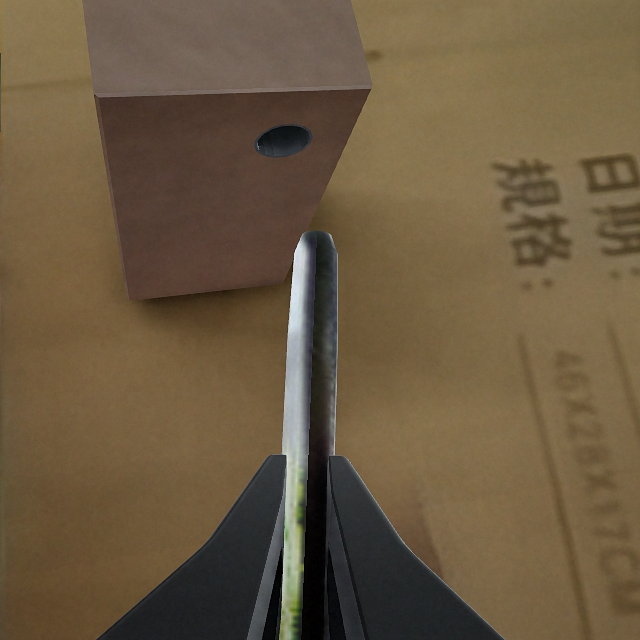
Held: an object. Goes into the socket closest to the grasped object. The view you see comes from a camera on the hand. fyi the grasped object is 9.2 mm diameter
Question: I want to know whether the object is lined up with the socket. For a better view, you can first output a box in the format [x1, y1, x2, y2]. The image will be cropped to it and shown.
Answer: [160, 0, 550, 390]
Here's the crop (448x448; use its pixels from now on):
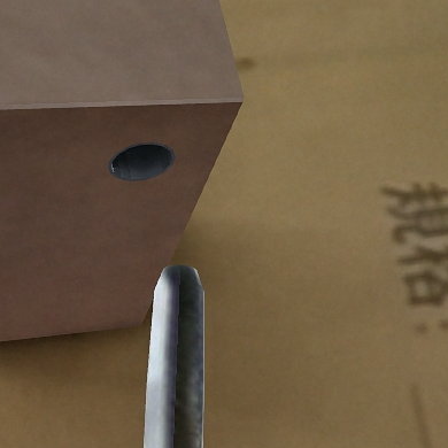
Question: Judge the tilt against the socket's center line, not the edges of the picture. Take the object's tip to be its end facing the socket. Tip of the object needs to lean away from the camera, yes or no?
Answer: No
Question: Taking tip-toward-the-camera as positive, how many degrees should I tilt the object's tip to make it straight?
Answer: 1.6 degrees
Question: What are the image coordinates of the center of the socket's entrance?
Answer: [141, 162]
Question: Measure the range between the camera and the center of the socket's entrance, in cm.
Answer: 13.8 cm
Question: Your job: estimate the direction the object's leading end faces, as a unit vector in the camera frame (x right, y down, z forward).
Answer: [0.03, -0.96, 0.29]
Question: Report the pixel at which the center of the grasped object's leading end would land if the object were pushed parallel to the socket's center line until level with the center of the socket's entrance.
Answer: [156, 160]
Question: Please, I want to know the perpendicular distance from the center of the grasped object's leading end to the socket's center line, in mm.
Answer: 2.7 mm
